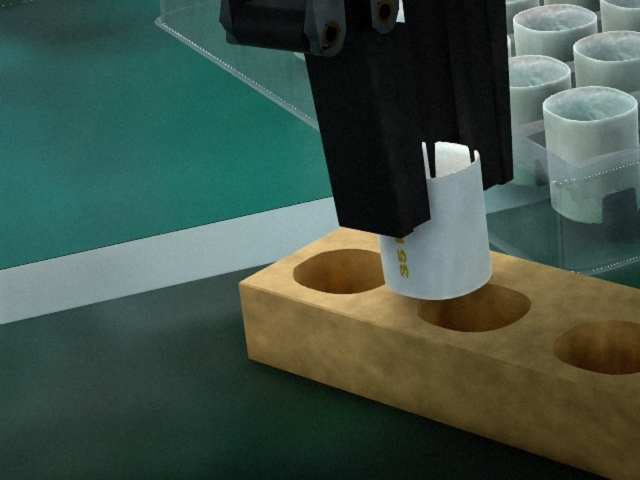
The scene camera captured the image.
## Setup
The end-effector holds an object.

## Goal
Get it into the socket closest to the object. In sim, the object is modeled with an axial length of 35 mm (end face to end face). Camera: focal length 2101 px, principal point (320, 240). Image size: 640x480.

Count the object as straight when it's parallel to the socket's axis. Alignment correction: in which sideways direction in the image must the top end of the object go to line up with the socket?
Right
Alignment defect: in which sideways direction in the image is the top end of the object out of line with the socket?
Left
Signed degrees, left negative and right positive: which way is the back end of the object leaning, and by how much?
-2°
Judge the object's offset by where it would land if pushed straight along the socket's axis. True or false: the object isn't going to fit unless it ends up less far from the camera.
True
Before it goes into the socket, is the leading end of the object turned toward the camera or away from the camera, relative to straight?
toward
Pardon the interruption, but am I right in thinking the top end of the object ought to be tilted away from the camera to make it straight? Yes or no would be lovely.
No
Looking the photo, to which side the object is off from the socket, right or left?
Left
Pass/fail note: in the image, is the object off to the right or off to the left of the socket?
Off to the left
